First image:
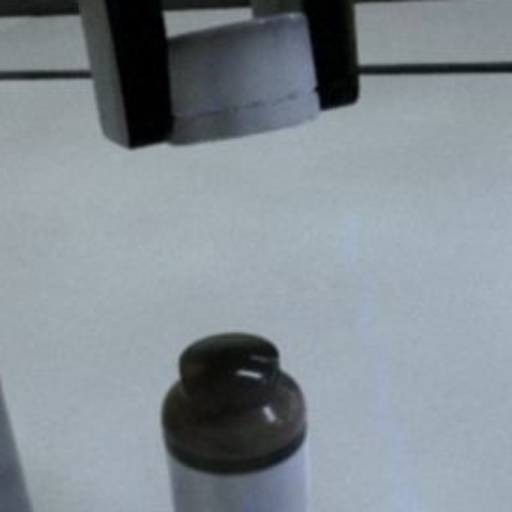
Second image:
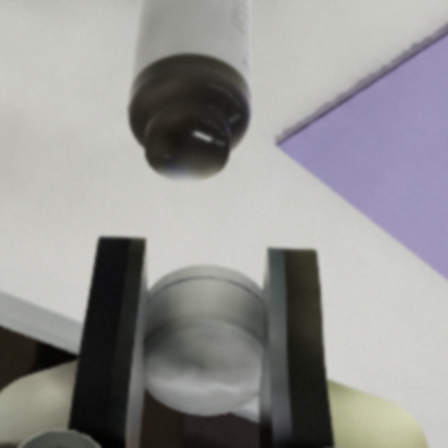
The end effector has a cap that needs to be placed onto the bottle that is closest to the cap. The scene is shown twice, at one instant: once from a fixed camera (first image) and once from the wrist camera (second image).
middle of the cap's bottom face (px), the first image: (242, 131)
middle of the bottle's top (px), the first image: (228, 358)
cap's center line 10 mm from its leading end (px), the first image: (230, 54)
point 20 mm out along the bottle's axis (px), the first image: (218, 244)
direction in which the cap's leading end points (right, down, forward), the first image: [0.18, 0.93, 0.32]
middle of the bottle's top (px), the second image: (186, 153)
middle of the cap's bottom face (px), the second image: (205, 314)
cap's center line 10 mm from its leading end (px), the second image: (204, 355)
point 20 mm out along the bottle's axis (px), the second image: (182, 236)
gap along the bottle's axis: 36.1 mm
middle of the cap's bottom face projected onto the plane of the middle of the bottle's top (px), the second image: (211, 155)
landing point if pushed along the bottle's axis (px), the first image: (256, 353)
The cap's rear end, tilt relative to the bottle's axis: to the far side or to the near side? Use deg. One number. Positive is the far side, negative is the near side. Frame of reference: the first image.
15
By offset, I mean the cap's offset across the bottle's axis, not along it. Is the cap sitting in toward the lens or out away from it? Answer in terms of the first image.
out
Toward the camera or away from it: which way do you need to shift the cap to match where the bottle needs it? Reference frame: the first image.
Toward
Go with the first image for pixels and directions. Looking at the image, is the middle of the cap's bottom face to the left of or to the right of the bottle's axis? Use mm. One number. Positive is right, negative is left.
4.5
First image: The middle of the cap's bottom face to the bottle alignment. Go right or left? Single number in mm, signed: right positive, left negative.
-4.5
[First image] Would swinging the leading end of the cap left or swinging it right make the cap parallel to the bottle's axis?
left
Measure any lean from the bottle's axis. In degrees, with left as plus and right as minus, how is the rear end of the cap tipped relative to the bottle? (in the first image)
+5°
